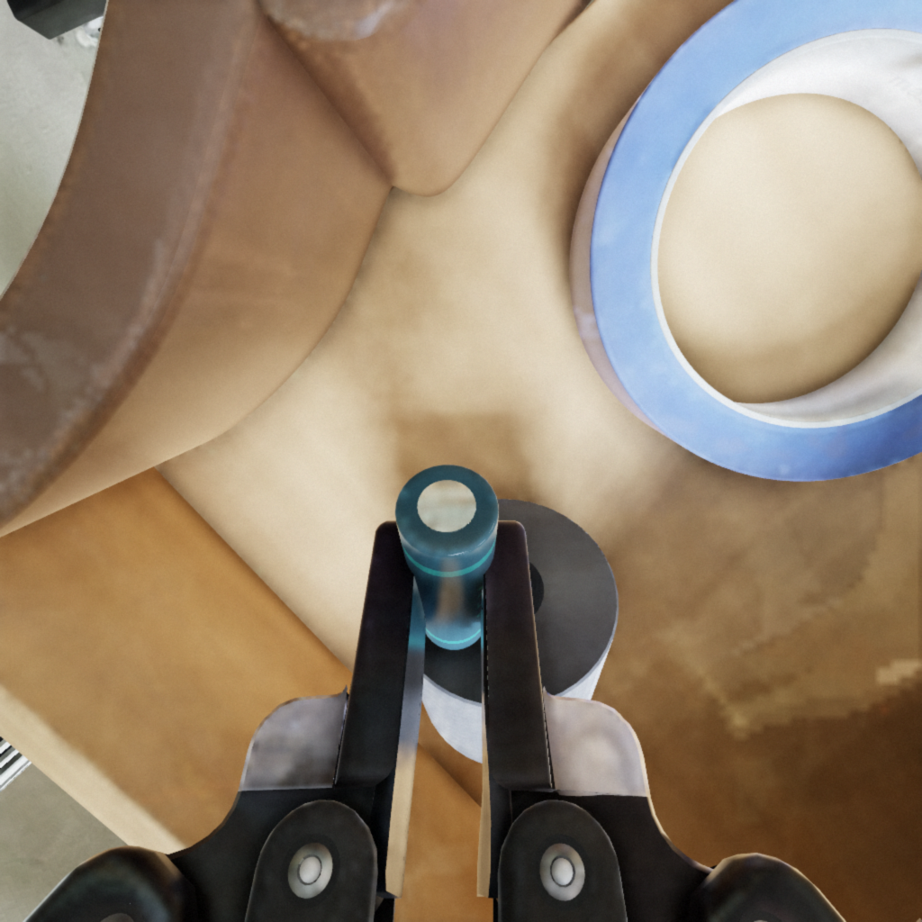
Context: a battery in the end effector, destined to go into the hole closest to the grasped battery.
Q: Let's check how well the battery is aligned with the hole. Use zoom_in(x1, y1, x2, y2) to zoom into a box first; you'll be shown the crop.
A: zoom_in(300, 410, 620, 730)
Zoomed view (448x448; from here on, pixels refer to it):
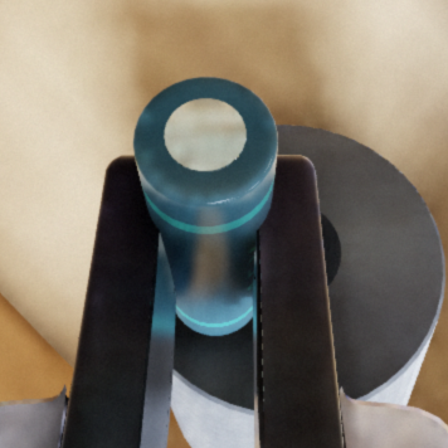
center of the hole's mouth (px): [282, 249]
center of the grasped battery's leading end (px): [216, 291]
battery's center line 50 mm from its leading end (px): [205, 135]
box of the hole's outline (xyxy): [225, 199, 341, 305]
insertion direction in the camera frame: [0.07, 0.65, 0.75]
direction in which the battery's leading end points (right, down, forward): [0.01, 0.54, 0.84]
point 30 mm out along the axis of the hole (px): [279, 137]
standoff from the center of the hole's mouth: 1.5 mm
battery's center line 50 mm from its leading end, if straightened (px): [175, 74]
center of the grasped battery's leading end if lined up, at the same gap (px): [282, 244]
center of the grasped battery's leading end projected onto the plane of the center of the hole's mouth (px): [216, 296]

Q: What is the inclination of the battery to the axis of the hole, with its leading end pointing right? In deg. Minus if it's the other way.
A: -3

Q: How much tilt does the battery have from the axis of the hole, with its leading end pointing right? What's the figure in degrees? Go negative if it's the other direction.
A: -3

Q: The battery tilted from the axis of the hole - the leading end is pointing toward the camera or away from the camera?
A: away

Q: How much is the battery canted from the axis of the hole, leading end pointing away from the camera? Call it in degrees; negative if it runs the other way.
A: +8

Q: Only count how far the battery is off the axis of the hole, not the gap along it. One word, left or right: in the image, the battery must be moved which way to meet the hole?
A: right

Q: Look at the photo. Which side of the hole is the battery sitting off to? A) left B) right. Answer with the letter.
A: A

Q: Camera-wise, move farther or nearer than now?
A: Farther

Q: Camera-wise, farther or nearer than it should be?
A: Nearer
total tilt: 9 degrees
